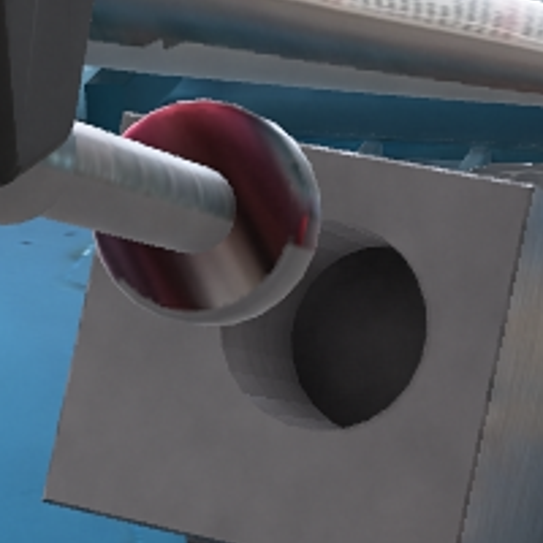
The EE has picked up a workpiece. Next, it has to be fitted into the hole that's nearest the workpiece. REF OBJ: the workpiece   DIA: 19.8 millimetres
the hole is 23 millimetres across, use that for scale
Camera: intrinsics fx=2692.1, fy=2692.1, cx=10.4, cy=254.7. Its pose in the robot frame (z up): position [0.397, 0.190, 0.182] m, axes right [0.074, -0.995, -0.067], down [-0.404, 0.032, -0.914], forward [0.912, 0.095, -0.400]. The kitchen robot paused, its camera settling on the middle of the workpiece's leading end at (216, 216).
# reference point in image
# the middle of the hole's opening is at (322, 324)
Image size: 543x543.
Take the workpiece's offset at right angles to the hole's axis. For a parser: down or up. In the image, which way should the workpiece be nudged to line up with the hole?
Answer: down

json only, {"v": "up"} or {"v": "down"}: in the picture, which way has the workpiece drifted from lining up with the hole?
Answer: {"v": "up"}

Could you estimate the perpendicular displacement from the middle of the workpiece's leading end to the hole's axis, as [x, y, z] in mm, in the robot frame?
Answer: [-2.2, 3.5, -5.8]

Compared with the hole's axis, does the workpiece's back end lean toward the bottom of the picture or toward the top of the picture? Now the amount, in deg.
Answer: 1 deg down

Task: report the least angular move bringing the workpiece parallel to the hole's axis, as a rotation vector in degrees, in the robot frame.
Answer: [0, 1, 0]

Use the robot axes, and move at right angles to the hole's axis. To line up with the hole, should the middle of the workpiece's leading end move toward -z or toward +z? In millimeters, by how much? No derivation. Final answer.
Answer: 5.8 mm -z

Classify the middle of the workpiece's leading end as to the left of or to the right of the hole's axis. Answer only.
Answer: Right

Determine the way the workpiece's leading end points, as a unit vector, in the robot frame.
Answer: [0.85, -0.26, -0.46]
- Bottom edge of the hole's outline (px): (323, 431)
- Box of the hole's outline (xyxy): [220, 219, 427, 431]
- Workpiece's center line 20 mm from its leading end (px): (149, 196)
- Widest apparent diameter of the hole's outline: 213 px
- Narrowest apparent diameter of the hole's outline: 206 px
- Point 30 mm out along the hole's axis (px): (246, 304)
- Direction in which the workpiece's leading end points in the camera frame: [0.35, 0.07, 0.93]
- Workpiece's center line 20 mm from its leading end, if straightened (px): (148, 192)
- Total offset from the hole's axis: 7.2 mm
